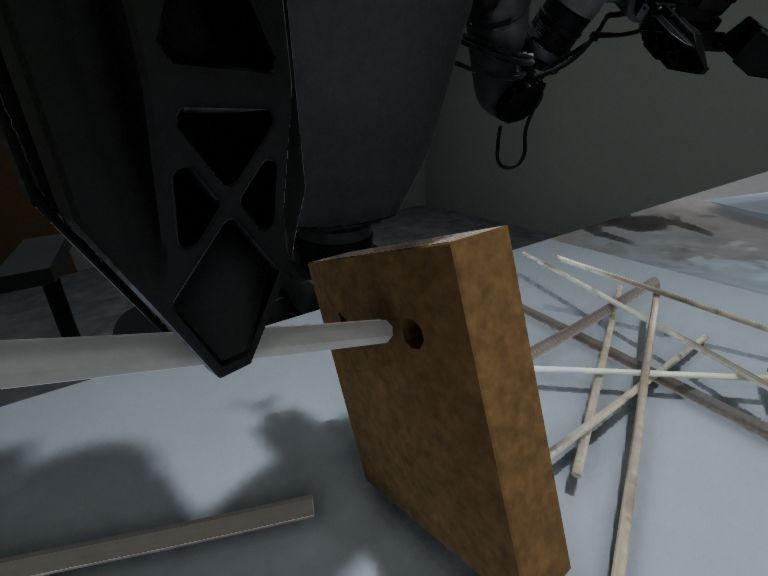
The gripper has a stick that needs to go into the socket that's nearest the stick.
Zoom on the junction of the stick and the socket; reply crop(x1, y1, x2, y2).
crop(270, 240, 450, 420)
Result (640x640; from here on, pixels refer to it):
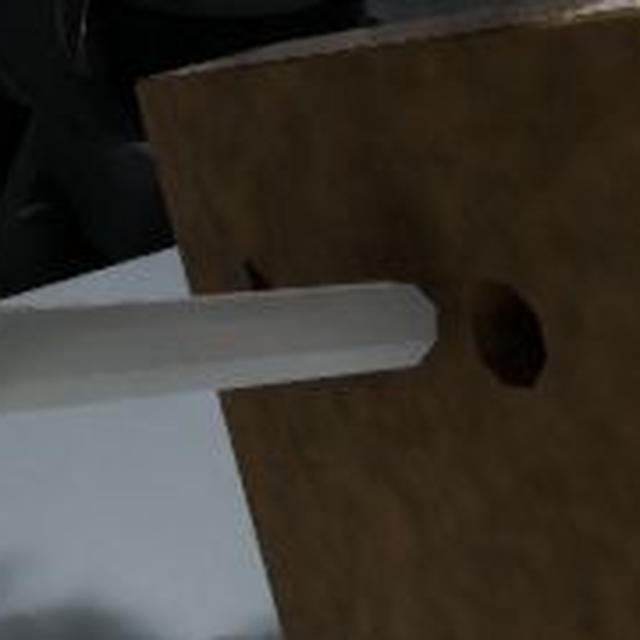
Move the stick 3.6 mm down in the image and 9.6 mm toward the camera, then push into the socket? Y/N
No. Tilt the stick's back end 11 degrees down in the image and 23 degrees away from the camera, pivoting on its leading end. Then make that move, and push it straight in.
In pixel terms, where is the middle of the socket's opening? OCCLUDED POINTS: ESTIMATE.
[506, 335]
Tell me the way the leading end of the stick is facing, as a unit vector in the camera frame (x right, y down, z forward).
[0.63, 0.04, 0.77]
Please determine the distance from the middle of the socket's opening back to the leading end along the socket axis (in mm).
1.9
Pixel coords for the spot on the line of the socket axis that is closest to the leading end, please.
[484, 345]
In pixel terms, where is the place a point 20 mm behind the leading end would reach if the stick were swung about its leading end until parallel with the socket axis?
[157, 427]
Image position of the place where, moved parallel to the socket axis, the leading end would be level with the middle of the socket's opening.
[421, 316]
